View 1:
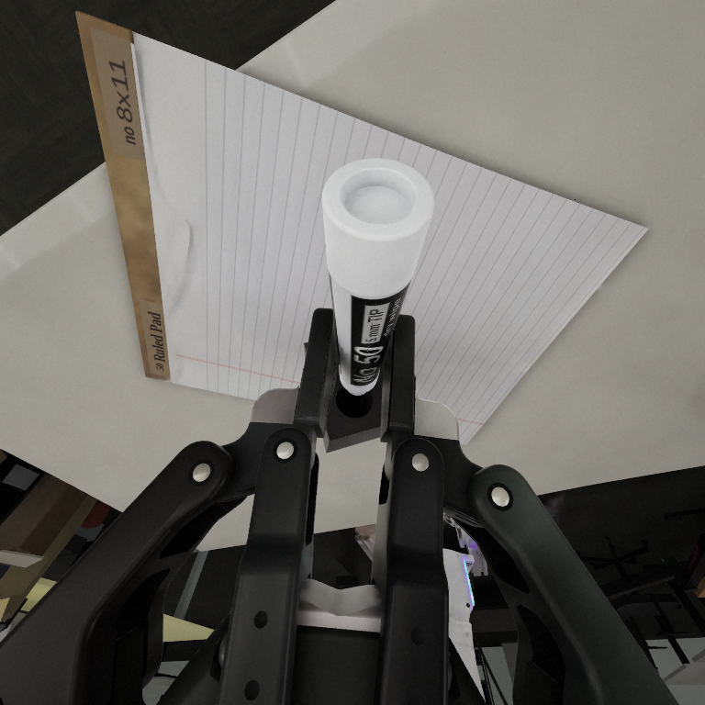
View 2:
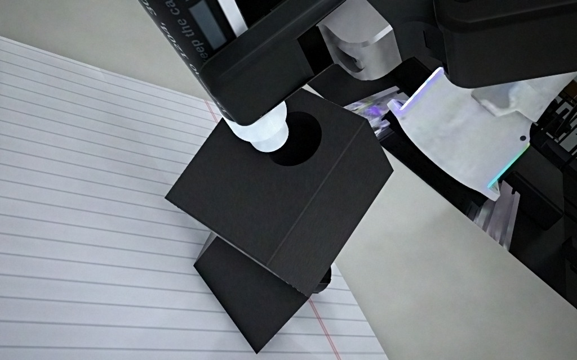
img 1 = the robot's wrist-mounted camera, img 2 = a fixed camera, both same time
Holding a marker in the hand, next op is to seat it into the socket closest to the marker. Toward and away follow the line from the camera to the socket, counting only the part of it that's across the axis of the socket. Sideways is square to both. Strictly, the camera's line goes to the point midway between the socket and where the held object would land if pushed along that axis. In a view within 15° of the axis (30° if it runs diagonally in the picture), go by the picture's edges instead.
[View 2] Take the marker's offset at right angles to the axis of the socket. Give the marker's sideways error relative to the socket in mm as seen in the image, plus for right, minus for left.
-4.8 mm

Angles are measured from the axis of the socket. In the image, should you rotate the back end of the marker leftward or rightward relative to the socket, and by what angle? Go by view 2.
Leftward, 4°

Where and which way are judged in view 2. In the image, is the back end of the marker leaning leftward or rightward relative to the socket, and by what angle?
Rightward, 4°

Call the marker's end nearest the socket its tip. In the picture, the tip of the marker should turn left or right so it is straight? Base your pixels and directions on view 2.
right

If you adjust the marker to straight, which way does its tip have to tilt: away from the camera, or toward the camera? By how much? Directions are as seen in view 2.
Toward the camera, 6 degrees

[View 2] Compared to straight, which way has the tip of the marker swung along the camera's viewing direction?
Away from the camera

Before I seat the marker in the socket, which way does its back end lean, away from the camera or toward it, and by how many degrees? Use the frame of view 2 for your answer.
Toward the camera, by 6 degrees.
